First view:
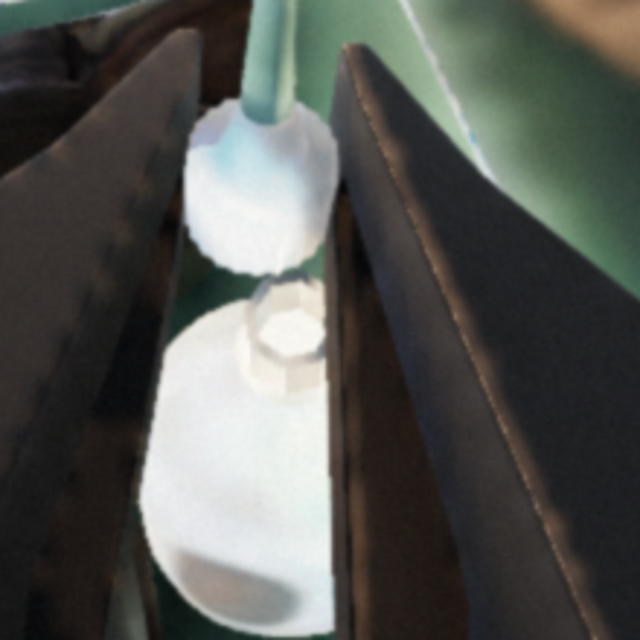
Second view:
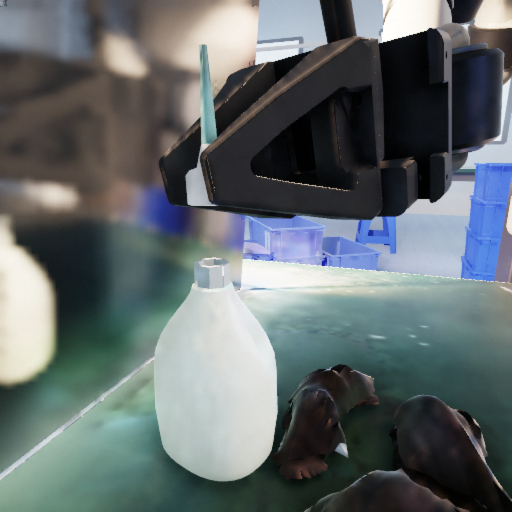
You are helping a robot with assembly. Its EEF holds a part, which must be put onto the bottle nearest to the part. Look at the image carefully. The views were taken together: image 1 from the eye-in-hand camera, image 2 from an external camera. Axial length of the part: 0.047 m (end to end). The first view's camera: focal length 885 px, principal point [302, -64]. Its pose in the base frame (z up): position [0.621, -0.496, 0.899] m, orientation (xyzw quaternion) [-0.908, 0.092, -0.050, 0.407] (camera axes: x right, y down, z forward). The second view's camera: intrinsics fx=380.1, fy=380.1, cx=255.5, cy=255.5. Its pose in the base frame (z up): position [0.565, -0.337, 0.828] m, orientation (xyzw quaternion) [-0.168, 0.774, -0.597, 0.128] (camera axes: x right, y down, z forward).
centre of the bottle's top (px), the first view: [292, 317]
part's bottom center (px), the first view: [258, 206]
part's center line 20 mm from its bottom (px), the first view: [267, 92]
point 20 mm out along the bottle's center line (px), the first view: [294, 232]
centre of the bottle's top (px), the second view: [211, 262]
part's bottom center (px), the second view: [213, 204]
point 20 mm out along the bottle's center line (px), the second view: [210, 204]
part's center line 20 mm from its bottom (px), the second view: [209, 139]
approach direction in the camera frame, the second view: [0.00, 0.97, 0.25]
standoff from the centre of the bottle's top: 21 mm
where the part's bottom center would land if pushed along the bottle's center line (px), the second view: [215, 265]
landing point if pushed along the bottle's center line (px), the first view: [261, 297]
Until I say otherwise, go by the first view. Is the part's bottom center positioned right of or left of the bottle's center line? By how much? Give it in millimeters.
4 mm left
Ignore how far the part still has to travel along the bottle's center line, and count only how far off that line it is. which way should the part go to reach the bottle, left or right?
right
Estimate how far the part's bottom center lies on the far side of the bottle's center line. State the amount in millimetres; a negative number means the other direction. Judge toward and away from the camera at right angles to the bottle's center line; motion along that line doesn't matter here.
3
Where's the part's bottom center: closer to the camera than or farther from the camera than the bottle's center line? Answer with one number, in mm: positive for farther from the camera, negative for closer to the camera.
3
